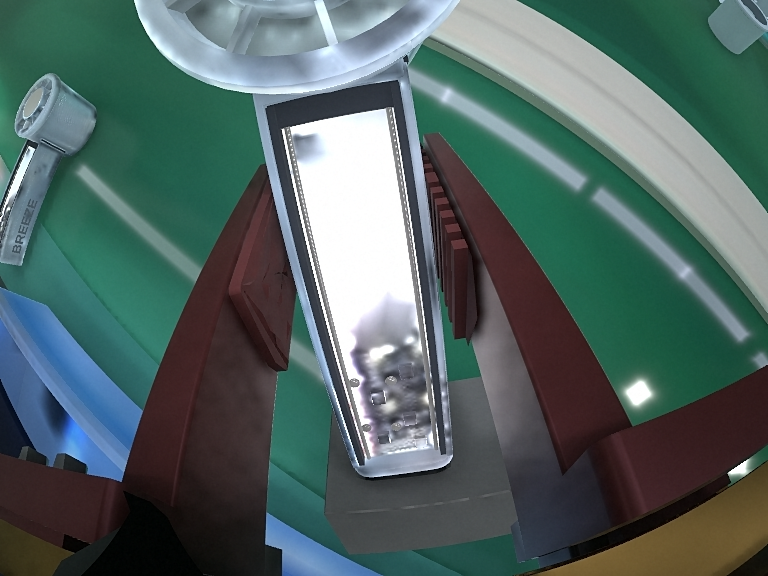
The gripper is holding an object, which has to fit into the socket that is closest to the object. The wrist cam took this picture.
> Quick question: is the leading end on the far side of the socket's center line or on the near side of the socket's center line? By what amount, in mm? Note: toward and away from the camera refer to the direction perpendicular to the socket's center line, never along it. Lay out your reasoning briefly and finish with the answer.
Leading end at [401, 435], socket at [400, 436]
Gap along the axis ≈ 4.7 mm
Pushed straight in, it lands at [402, 444]
Its miss has a component of 7.6 px to the near side
Scale that way ≈ 2.33 px/mm
Offset = 7.6 / 2.33 = 3.3 mm
=> 3.3 mm to the near side

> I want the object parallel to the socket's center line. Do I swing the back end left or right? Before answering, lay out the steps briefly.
Leading end at [401, 435]
50 mm back along its center line: [374, 297]
If it were straight, that would be at [381, 306]
The difference has a component of 5.6 px left
At about 4.1 px/mm, that's 5.6 / 4.1 = 1.4 mm
Its back end leans asin(1.4 / 50) = 2° that way, so its leading end points right
=> right

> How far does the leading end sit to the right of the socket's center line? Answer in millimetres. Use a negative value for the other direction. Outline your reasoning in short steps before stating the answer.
Leading end at [401, 435], socket at [400, 436]
Gap along the axis ≈ 4.7 mm
Pushed straight in, it lands at [402, 444]
Its miss has a component of 1.4 px right
Scale that way ≈ 3.0 px/mm
Offset = 1.4 / 3.0 = 0.5 mm
=> 0.5

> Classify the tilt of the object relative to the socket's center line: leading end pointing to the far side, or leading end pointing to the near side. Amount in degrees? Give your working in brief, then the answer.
If it were straight, the object would be seen about 38° from end-on
It's seen about 44° from end-on
Its back end leans 44 - 38 = 6° to the far side, so its leading end points to the near side
=> 6° to the near side

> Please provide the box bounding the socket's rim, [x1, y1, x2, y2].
[354, 396, 453, 482]

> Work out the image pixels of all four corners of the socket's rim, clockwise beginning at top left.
[356, 406], [438, 396], [453, 470], [354, 482]

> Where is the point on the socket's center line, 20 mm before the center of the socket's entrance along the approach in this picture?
[393, 397]

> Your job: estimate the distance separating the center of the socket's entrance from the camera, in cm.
12.7 cm

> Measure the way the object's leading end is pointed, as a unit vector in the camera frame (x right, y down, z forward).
[0.16, 0.90, 0.39]
